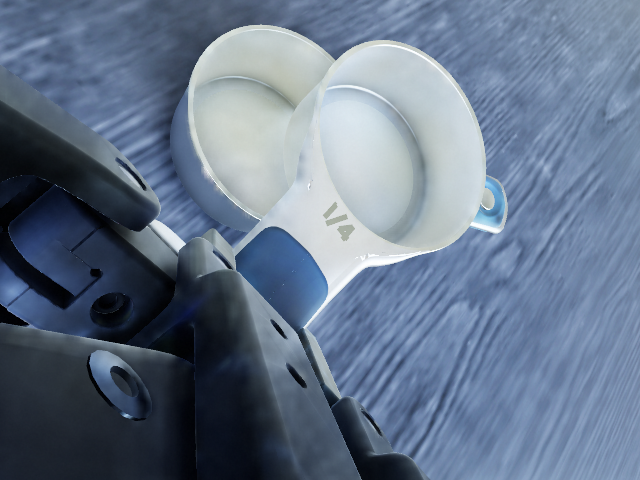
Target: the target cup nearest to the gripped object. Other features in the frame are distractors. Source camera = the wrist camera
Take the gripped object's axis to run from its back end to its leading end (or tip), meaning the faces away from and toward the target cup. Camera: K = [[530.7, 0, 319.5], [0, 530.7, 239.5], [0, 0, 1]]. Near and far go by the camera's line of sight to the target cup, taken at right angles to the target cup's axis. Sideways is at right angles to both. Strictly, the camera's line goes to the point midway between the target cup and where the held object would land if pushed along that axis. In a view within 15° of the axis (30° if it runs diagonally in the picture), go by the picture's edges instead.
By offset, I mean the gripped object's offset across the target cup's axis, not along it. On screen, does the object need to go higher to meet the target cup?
Yes

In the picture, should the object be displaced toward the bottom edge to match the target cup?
No

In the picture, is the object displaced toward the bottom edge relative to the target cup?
Yes

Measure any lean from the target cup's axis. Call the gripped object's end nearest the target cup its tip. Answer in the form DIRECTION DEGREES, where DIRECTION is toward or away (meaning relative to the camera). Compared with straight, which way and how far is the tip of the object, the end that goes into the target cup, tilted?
away 4

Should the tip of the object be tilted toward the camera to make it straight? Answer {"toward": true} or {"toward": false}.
{"toward": true}

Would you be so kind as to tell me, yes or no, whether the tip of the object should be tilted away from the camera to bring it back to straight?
No

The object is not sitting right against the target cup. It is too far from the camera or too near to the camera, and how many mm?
Too far from the camera, by 10.3 mm.

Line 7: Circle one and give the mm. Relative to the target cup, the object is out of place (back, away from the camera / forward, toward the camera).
Back, away from the camera, 10.3 mm

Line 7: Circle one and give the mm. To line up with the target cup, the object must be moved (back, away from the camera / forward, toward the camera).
Forward, toward the camera, 10.3 mm
